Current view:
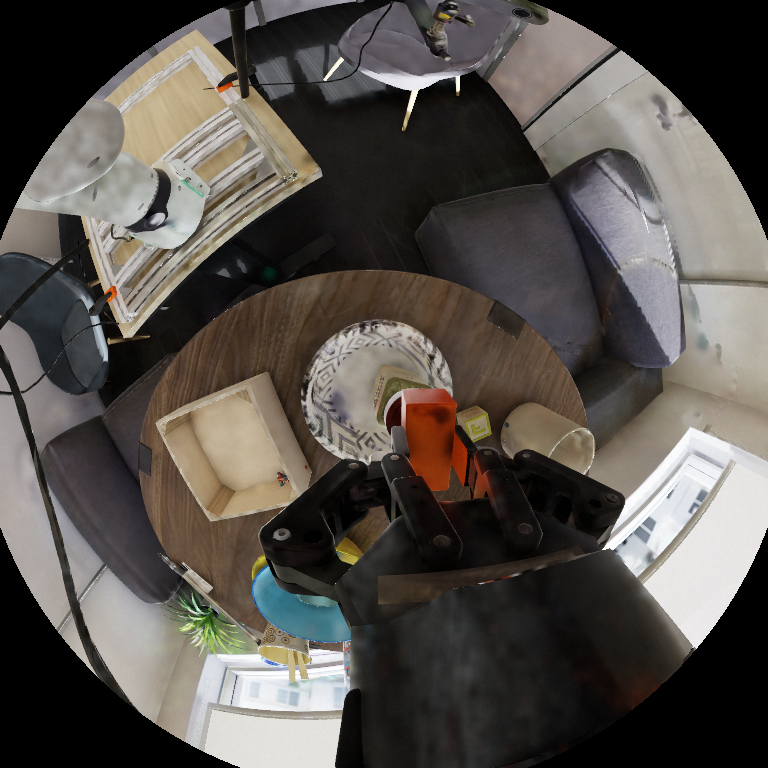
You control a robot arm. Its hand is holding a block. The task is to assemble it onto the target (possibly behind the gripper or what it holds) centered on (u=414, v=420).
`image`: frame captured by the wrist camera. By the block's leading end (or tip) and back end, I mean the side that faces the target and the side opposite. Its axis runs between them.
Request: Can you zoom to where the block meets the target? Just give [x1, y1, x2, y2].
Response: [340, 370, 480, 510]
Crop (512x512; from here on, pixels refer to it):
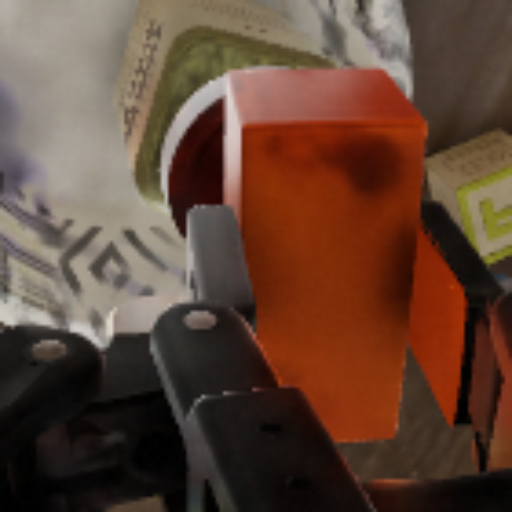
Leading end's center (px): [300, 221]
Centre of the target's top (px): [274, 183]
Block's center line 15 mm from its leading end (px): [313, 258]
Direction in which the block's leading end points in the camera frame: [-0.02, -0.27, 0.96]
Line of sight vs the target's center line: 23°
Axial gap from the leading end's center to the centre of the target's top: 20.7 mm
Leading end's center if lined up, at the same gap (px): [297, 221]
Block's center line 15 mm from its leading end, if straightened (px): [320, 254]
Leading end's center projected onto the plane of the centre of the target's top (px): [277, 183]
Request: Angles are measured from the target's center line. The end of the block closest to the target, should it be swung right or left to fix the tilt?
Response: It should be swung left.
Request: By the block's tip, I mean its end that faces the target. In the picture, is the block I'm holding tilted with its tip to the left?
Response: No
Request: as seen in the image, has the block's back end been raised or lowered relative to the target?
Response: it's been lowered.
